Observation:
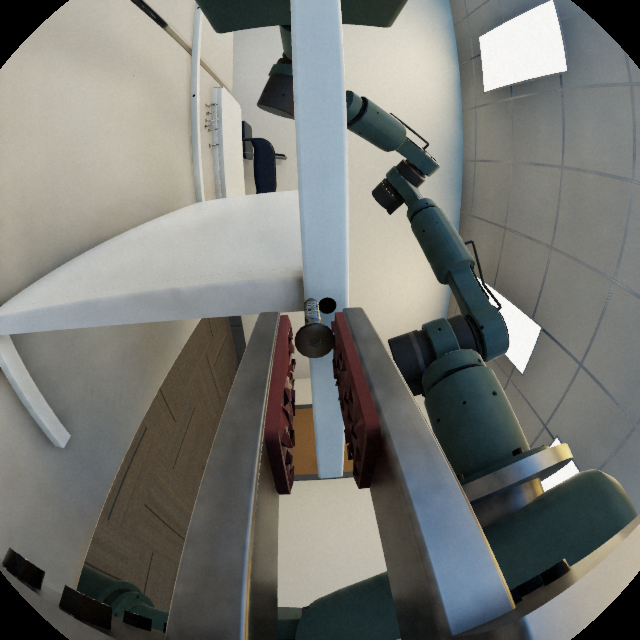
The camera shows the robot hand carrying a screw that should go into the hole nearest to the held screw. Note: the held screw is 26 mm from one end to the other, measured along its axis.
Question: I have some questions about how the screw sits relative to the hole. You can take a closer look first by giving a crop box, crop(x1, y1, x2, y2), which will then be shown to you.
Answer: crop(260, 250, 370, 360)
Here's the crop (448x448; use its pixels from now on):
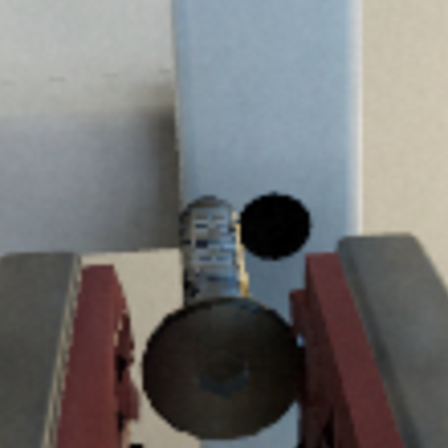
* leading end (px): [208, 220]
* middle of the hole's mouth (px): [274, 227]
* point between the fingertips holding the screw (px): [213, 370]
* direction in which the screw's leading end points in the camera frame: [-0.06, -0.42, 0.90]
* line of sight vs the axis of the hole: 28°
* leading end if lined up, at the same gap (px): [275, 235]
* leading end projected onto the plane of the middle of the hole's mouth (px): [207, 211]
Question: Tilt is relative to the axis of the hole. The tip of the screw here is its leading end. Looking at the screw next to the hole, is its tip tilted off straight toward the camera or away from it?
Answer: Its tip is tilted off away from the camera.
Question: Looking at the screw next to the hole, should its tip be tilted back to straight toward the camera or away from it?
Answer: Its tip should be tilted back toward the camera.
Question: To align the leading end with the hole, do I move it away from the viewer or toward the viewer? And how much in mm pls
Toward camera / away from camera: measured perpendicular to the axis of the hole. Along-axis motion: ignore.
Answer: 2.2 mm away
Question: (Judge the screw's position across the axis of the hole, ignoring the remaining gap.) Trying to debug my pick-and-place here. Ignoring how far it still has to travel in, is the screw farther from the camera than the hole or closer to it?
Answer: Closer
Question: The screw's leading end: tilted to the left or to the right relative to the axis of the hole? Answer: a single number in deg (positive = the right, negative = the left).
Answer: -1
